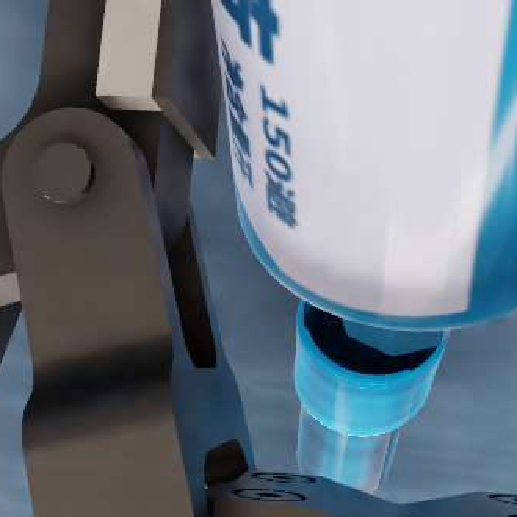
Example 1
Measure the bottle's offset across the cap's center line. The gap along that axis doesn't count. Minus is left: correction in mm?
-3 mm
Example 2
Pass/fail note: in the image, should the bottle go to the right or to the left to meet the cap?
To the left
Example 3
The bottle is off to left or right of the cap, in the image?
Right
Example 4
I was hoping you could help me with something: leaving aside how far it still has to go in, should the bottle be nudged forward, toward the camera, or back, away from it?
forward
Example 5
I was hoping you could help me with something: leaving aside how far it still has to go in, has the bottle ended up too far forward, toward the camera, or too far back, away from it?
back
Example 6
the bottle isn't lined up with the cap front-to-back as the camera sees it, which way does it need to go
forward, toward the camera
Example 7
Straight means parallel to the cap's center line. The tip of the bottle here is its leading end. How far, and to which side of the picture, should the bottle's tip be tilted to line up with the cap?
5° to the left
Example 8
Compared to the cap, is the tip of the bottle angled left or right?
Right.
